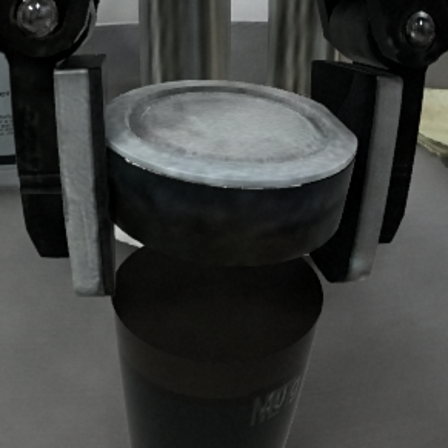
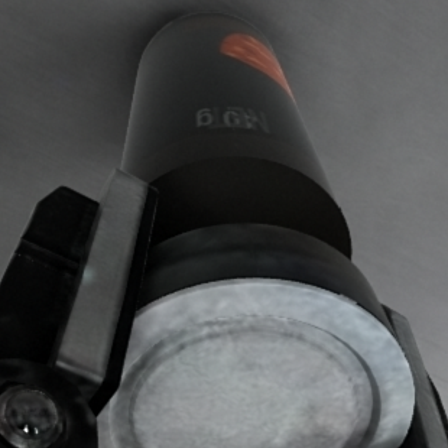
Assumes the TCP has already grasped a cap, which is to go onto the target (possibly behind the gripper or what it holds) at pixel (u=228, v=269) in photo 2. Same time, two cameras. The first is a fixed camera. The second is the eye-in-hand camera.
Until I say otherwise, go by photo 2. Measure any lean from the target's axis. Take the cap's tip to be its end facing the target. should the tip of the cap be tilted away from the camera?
no
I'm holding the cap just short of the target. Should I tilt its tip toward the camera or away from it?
Toward the camera.
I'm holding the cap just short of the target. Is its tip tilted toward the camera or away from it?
Away from the camera.
